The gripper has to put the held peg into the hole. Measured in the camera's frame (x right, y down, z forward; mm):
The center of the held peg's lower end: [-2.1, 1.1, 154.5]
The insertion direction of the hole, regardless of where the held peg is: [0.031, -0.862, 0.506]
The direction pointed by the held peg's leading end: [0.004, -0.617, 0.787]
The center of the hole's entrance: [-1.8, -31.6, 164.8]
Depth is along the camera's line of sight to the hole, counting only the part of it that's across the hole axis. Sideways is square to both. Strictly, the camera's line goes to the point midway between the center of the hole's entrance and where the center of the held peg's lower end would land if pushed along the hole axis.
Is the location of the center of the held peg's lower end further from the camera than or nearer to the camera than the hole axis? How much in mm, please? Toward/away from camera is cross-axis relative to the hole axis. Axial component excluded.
further, 8 mm
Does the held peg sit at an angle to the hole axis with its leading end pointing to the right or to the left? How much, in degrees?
left, 1°
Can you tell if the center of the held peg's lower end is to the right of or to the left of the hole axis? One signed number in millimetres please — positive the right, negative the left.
1
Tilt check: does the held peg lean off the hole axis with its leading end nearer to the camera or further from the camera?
further
